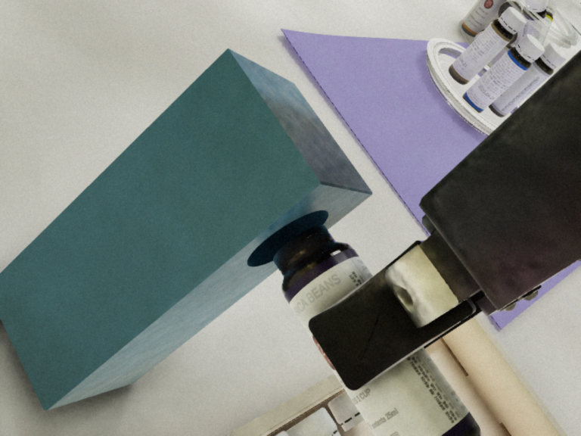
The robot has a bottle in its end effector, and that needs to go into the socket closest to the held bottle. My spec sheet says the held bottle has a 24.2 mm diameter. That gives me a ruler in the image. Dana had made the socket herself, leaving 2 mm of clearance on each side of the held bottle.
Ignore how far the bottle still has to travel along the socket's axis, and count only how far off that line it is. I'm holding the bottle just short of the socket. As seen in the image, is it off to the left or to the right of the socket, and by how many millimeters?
To the right, 1.9 mm
